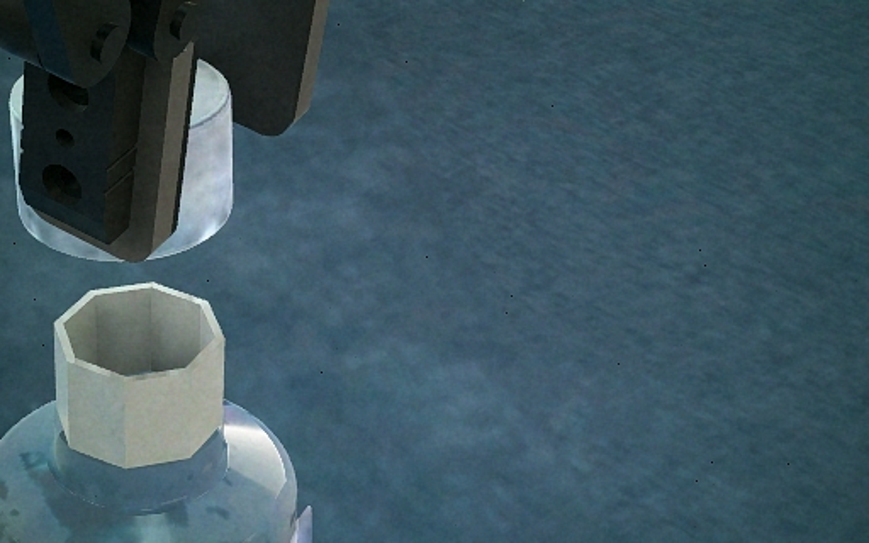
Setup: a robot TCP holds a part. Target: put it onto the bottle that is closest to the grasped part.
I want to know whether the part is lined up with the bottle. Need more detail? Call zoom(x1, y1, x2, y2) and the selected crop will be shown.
zoom(0, 80, 350, 430)
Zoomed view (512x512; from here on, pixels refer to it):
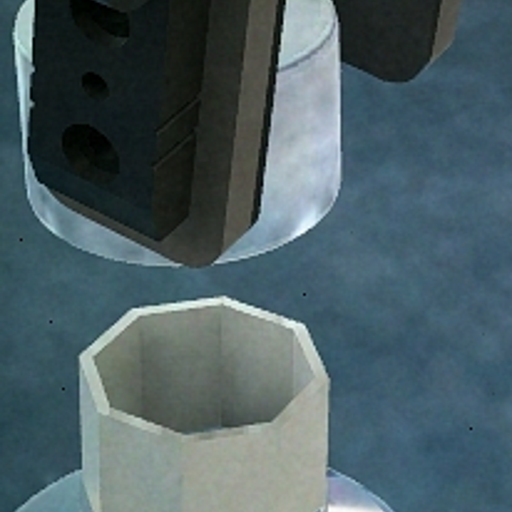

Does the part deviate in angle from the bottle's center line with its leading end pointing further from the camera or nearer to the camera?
Nearer

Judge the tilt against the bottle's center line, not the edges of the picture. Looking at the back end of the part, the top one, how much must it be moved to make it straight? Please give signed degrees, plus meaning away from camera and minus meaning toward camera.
-4°

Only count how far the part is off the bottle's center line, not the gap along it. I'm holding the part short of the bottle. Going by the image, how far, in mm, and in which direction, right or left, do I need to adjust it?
2.1 mm, right

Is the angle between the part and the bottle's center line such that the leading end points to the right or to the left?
Right

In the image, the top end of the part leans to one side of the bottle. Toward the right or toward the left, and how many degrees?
Toward the left, 3°

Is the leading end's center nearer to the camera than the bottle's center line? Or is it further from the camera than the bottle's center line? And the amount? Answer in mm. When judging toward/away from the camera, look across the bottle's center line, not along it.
2.6 mm further

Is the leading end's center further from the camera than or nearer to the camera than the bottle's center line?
Further

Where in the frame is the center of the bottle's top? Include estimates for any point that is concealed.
(205, 365)

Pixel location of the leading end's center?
(185, 192)

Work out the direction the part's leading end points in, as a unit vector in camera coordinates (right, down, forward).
[-0.04, 0.85, 0.52]

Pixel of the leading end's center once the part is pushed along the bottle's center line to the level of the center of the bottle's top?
(185, 351)

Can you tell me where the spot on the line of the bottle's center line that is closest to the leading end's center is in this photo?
(206, 205)
